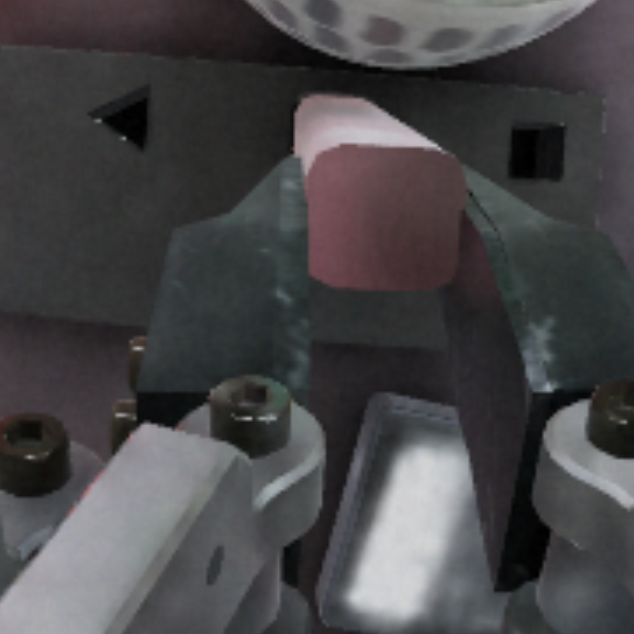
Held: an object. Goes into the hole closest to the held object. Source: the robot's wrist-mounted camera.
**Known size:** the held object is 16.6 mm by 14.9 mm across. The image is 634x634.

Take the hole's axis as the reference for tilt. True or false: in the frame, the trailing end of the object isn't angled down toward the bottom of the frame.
False

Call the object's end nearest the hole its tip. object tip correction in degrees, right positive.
-2

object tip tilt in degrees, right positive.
2
